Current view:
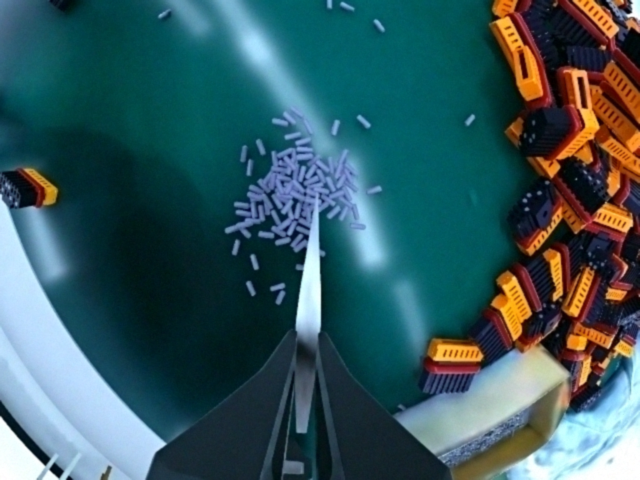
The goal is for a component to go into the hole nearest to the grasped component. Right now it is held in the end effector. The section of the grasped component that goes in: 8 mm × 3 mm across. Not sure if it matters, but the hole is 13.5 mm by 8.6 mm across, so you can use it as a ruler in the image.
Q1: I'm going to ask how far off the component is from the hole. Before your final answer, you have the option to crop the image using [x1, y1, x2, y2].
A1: [240, 370, 350, 480]
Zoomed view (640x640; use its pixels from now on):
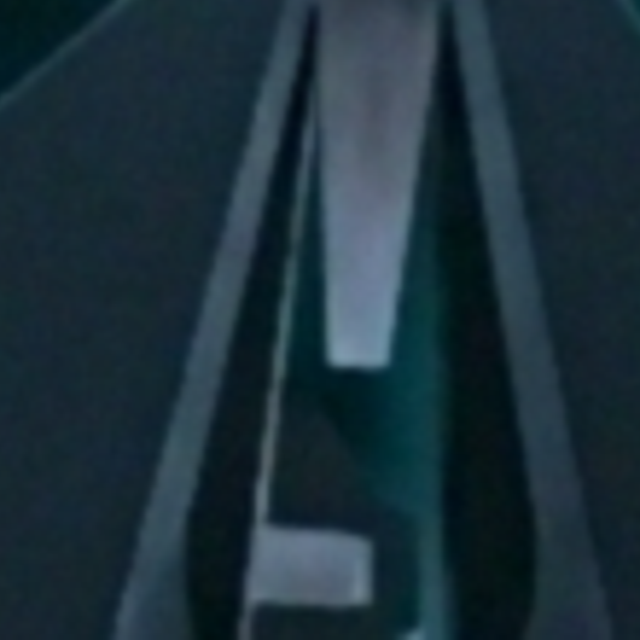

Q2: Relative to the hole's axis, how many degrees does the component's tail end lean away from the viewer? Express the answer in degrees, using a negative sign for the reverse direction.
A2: -5
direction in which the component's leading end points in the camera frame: [-0.07, 0.95, 0.30]

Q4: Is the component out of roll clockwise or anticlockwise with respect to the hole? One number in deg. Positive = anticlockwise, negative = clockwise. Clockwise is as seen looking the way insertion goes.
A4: 0

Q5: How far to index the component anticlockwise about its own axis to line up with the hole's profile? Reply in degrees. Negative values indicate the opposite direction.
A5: 0

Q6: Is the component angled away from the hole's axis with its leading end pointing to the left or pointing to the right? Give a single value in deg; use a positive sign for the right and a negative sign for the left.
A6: 3

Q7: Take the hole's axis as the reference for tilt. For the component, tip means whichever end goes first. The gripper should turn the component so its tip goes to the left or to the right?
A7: So the tip goes to the left.
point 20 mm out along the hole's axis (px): (307, 464)
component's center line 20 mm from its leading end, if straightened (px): (379, 220)
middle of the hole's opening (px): (294, 565)
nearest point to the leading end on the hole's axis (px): (317, 393)
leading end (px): (357, 360)
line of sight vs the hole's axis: 31°

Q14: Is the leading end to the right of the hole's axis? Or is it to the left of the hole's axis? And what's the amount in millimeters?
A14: 3.2 mm right

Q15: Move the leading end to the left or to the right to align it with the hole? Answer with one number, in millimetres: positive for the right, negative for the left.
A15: -3.2

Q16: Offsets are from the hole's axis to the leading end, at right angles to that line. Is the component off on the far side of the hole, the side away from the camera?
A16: Yes

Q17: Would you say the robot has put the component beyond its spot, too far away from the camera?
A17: Yes
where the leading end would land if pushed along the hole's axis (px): (330, 534)
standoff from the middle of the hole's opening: 32.1 mm
